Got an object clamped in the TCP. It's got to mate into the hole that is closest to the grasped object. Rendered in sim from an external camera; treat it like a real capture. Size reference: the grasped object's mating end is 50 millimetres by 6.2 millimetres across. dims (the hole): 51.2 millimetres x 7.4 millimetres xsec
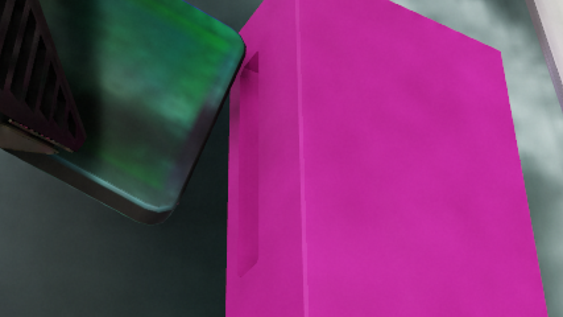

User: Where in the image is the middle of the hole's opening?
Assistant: (248, 158)

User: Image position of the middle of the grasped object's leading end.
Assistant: (209, 132)

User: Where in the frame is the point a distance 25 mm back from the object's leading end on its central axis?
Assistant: (90, 66)

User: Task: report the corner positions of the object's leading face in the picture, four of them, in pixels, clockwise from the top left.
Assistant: (251, 43), (174, 213), (162, 231), (238, 63)

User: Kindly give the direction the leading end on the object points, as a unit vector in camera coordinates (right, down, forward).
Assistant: [0.87, 0.47, 0.12]

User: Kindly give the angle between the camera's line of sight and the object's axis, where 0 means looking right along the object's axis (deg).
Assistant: 85°

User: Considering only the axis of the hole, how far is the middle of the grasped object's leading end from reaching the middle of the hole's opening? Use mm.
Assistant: 9.1 mm

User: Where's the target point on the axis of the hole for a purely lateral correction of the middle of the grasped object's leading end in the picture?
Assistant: (206, 142)

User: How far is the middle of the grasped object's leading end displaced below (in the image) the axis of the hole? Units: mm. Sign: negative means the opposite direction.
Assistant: -2.0

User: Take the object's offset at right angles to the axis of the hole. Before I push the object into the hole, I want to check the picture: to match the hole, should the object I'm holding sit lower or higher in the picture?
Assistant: lower

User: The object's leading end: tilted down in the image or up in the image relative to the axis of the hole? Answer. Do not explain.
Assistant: down

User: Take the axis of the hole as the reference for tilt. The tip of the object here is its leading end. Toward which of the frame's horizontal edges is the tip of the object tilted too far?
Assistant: Toward the bottom edge

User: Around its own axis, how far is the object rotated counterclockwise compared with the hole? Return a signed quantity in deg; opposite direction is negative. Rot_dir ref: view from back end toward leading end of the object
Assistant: -3

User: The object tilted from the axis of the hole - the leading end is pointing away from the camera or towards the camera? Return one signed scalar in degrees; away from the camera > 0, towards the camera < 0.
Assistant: -15
